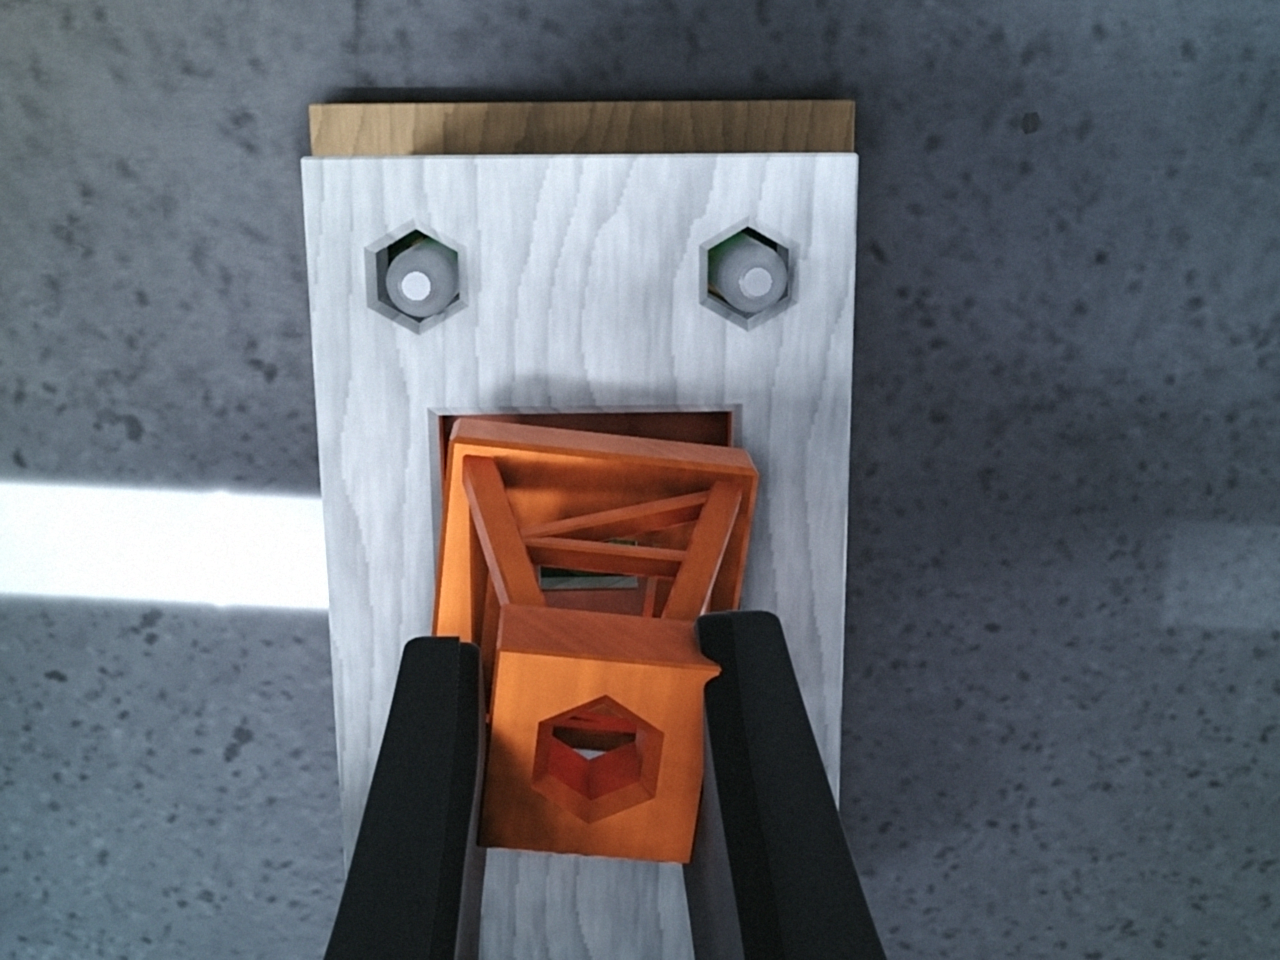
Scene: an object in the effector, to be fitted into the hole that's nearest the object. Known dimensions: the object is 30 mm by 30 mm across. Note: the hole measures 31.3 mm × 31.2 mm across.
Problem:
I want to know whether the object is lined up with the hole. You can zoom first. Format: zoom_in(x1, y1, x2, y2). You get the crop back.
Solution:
zoom_in(300, 310, 950, 960)
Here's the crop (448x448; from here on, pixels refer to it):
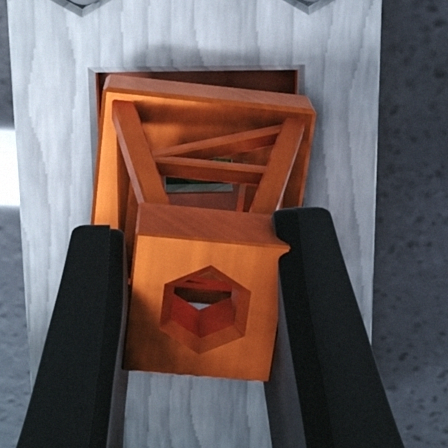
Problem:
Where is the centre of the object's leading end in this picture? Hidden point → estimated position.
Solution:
(197, 179)
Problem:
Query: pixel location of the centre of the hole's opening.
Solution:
(198, 169)
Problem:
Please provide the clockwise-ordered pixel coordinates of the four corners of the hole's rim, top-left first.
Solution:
(91, 70), (301, 67), (299, 263), (99, 267)
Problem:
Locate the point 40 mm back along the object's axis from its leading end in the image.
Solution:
(204, 306)
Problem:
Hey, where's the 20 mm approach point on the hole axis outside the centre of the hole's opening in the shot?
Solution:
(198, 212)
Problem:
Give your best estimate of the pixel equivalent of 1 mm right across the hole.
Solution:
6.4
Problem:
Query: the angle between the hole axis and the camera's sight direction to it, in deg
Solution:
17 degrees
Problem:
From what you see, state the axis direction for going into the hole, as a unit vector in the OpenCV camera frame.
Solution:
[-0.04, -0.23, 0.97]
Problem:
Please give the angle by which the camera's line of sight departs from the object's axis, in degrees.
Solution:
21 degrees
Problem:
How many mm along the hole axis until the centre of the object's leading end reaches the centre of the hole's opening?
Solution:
4.5 mm
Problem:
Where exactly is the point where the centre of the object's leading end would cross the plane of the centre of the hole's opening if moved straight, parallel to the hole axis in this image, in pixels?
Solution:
(197, 170)
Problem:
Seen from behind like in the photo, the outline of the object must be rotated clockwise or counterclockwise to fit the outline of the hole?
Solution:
counterclockwise
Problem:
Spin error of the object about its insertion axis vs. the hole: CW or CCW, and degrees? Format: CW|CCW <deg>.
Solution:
CW 7
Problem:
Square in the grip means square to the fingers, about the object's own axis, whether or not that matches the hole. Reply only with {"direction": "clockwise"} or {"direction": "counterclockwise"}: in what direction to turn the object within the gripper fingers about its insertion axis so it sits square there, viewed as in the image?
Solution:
{"direction": "counterclockwise"}
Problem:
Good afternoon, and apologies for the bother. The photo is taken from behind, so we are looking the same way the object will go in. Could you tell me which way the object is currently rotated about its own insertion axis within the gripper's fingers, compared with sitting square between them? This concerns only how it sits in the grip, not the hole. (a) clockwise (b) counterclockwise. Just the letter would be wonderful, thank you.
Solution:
a
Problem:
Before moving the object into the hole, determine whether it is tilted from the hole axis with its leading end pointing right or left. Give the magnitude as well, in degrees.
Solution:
Left, 1 degree
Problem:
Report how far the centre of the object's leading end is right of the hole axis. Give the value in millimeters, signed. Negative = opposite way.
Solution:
-0.2
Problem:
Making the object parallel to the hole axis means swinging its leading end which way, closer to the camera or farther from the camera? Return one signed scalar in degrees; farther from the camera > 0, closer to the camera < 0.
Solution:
3
